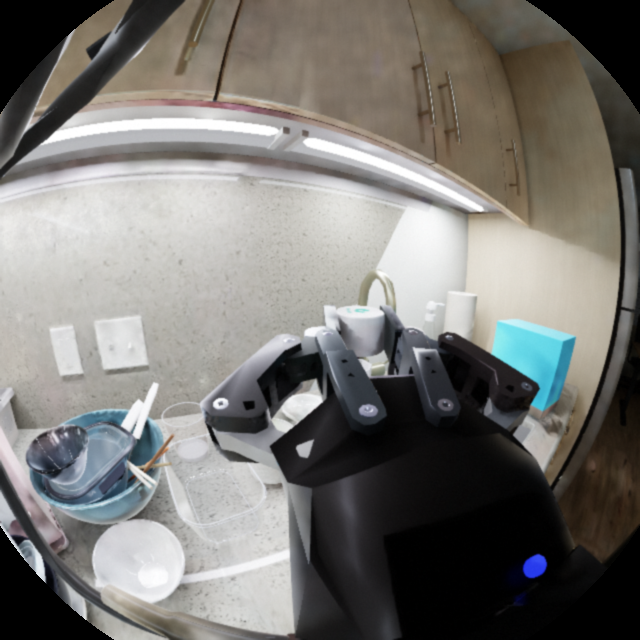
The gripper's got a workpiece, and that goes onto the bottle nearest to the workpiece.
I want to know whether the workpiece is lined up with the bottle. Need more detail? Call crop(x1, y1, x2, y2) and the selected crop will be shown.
crop(280, 250, 420, 390)
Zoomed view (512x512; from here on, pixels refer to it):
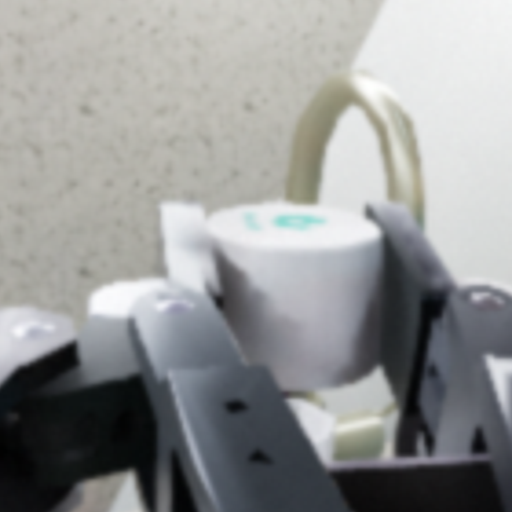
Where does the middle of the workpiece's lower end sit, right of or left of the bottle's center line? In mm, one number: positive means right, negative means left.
+2.9
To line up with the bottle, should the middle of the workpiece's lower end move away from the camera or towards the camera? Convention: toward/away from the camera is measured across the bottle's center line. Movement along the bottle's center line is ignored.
away
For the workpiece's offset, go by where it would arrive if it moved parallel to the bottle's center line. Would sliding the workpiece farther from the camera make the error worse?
No
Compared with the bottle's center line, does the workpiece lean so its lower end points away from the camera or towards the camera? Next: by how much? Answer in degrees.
4° away
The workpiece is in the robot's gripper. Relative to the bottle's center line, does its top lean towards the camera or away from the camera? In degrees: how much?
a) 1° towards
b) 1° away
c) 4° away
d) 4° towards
d
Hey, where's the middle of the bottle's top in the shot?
(266,420)
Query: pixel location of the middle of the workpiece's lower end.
(286,353)
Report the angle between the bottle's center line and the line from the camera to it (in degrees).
68
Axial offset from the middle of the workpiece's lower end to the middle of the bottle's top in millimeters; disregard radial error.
17.2 mm
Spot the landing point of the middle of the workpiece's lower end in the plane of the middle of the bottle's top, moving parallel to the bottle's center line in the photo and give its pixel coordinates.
(280,444)
